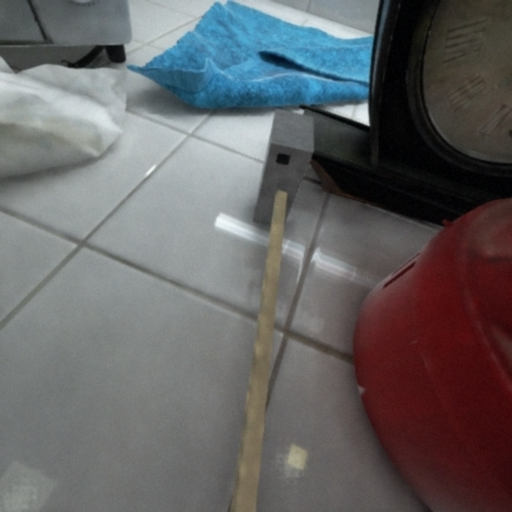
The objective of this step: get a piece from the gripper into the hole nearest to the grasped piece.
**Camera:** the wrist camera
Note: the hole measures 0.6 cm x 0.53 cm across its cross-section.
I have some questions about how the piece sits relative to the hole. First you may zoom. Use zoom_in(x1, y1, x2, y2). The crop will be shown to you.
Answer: zoom_in(220, 110, 370, 260)
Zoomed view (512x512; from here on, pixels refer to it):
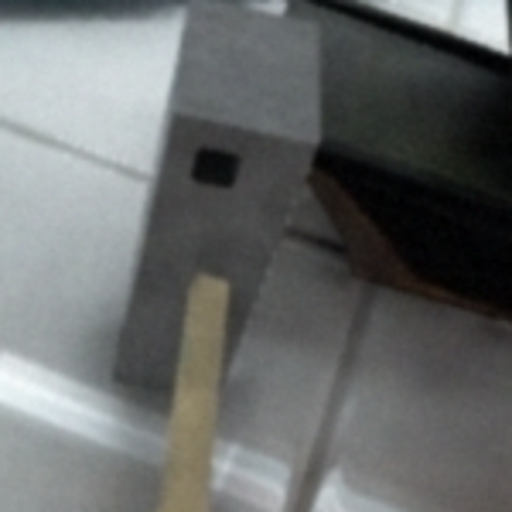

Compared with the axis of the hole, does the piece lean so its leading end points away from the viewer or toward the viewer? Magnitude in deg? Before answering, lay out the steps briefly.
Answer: If it were straight, the piece would be seen about 42° from end-on
It's seen about 41° from end-on
Its rear end leans 42 - 41 = 1° toward the viewer, so its leading end points away from the viewer
So: Away, 1 deg

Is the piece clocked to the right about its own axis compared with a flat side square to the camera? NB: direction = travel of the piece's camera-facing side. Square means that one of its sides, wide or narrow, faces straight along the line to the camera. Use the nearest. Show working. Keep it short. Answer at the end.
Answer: Across its leading end, its midline runs from (192, 283) to (225, 293)
Square to the camera, that would run from (191, 287) to (226, 290)
So it's rolled about 14° to the right
So: Yes

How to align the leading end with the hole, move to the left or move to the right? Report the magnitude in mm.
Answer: Left, 0.6 mm

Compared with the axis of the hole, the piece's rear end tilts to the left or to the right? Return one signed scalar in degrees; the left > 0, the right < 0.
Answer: 1

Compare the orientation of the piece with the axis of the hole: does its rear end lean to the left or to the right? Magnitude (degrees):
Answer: Left, 1 deg

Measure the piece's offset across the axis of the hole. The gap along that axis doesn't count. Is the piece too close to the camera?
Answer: No.

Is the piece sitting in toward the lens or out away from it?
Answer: out

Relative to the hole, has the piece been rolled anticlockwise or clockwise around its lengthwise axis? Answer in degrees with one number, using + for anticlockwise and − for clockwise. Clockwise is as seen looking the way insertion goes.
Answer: -5

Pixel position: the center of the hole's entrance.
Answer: (215, 168)

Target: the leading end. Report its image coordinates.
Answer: (209, 288)

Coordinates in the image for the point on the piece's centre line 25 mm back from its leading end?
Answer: (190, 442)

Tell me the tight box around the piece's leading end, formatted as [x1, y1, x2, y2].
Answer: [187, 272, 231, 304]

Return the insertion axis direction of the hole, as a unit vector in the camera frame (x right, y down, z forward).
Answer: [0.12, -0.83, 0.55]

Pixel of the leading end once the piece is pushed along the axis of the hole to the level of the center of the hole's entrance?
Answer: (217, 197)

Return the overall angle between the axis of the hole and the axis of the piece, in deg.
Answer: 2 deg
